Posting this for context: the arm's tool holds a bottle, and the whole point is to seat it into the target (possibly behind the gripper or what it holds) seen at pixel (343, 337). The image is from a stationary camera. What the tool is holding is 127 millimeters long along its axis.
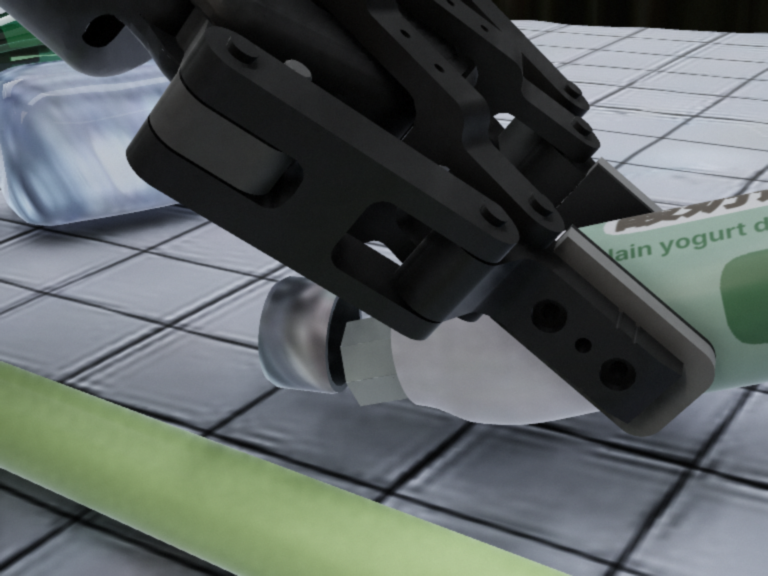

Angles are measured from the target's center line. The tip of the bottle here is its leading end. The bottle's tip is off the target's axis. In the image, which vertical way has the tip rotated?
Down

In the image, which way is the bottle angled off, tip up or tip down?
Tip down

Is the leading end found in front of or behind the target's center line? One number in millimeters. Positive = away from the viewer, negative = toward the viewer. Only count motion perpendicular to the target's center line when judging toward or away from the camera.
2.0

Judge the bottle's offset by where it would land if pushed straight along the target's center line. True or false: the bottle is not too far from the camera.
False

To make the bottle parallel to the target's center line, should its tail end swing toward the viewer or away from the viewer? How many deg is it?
Away, 6.9 degrees

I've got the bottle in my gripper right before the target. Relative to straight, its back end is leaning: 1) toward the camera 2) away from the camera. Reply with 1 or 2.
1
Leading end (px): (360,363)
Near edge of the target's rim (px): (328,335)
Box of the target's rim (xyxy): [327, 289, 358, 385]
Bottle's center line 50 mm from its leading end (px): (579,323)
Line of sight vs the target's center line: 72.3 degrees
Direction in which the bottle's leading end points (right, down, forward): [-0.91, 0.19, 0.36]
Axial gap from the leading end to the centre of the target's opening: 3.8 mm
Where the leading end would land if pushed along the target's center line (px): (344,361)
